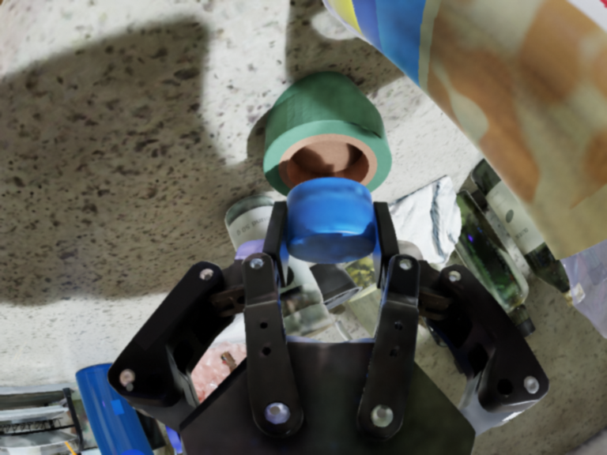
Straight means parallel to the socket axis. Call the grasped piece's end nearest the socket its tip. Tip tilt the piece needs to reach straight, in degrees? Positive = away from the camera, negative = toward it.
+6°
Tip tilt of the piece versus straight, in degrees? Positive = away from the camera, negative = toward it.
-6°
